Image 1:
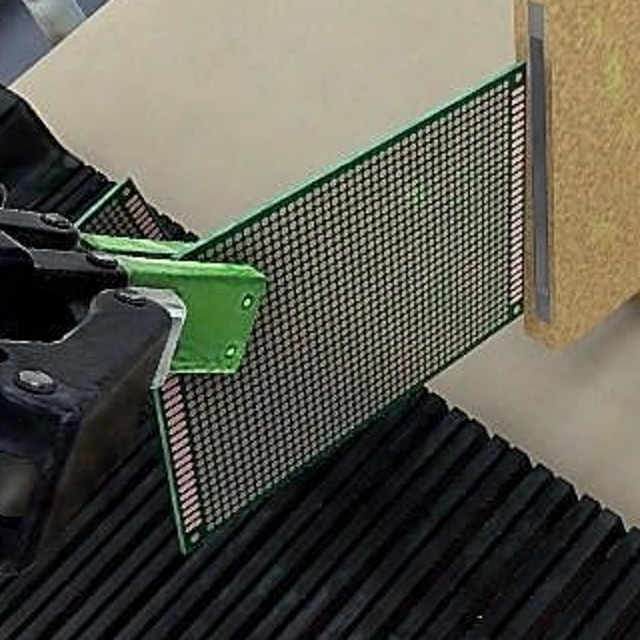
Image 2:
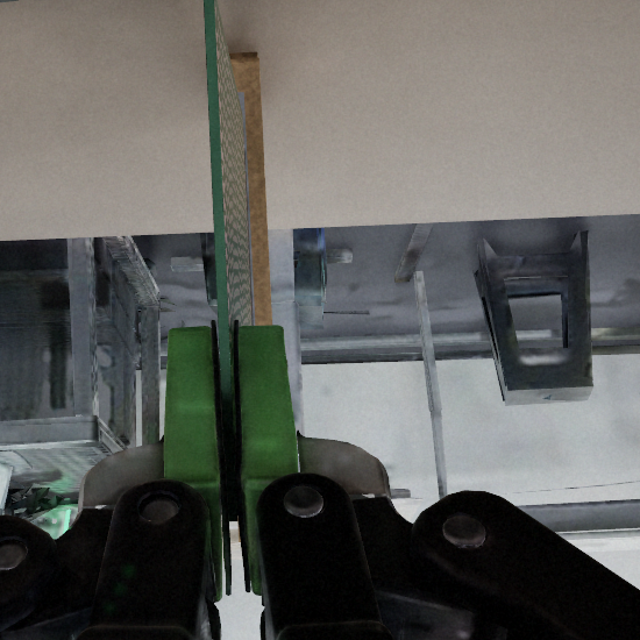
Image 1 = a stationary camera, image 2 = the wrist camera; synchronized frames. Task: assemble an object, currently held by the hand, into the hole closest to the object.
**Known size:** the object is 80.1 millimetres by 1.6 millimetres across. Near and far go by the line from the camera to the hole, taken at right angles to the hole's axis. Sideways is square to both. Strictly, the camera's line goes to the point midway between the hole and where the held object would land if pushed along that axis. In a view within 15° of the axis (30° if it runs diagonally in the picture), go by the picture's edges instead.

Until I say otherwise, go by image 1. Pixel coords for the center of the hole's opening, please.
(539, 173)

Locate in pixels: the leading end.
(523, 193)

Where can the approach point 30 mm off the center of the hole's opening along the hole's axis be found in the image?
(461, 226)

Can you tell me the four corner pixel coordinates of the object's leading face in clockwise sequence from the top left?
(522, 59), (527, 61), (524, 312), (520, 310)

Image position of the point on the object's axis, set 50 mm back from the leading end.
(390, 278)

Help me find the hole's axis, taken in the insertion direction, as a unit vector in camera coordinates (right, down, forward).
[0.75, -0.43, 0.51]

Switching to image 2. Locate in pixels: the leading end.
(246, 261)

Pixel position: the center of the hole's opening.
(243, 276)

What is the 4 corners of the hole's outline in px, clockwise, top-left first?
(229, 128), (243, 127), (258, 425), (243, 426)

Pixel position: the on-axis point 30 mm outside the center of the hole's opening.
(241, 271)

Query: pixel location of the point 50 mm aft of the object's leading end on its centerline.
(238, 259)

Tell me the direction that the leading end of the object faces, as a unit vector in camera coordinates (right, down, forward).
[0.07, -0.02, 1.00]

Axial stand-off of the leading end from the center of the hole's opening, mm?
5.4 mm

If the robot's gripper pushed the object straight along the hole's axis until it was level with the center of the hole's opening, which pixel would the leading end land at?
(246, 262)

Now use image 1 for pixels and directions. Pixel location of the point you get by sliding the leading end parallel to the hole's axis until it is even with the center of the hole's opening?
(536, 184)

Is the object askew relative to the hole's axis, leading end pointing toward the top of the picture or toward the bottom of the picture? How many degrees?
down, 1°

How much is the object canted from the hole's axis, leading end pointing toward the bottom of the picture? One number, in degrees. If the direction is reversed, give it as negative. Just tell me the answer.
1

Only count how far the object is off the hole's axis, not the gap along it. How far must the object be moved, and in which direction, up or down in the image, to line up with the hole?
1.9 mm up

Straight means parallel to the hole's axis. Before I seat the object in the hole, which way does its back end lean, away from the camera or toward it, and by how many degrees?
Toward the camera, by 3 degrees.

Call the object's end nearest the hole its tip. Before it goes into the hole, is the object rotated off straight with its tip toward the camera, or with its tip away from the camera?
It's rotated with its tip away from the camera.
